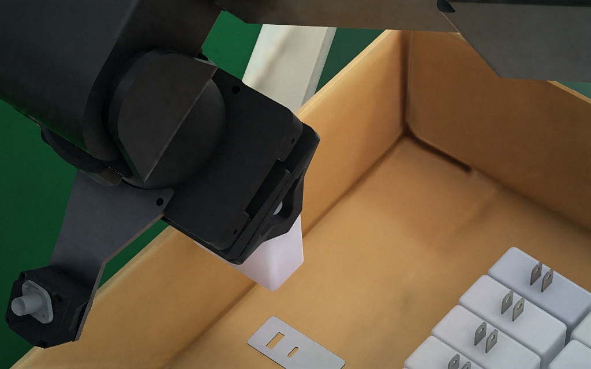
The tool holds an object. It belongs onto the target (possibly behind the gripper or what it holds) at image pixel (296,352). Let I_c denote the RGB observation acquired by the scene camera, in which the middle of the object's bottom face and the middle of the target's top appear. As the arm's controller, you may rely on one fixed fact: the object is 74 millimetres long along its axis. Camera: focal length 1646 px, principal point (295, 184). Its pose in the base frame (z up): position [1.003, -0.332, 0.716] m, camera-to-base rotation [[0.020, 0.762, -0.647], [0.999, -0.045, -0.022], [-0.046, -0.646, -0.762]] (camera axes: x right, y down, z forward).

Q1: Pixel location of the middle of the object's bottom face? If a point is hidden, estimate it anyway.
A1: (248, 250)
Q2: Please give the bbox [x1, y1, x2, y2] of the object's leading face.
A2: [191, 209, 306, 293]
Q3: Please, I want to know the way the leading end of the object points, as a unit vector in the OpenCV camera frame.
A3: [0.05, 0.64, 0.77]
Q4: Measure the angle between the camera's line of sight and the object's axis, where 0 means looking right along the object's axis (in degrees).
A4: 37.7°
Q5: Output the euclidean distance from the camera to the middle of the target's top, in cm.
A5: 87.9 cm
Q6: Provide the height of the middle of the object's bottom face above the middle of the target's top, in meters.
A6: 0.0773 m
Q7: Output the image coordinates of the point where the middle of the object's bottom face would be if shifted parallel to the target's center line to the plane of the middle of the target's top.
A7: (258, 339)
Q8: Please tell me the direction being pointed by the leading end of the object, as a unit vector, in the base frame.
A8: [-0.01, 0.00, -1.00]
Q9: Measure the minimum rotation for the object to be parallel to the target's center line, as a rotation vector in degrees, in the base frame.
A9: [0, 0, 0]
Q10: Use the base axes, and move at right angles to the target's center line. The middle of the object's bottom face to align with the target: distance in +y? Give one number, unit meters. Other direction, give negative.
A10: +0.0202
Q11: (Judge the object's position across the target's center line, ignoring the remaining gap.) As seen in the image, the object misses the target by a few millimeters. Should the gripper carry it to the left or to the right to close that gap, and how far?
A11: To the right, 19.5 mm
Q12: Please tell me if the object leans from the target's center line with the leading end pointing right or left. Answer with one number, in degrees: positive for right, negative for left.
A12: +0.1
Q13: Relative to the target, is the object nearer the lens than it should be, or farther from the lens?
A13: Farther
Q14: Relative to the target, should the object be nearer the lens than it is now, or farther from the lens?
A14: Nearer
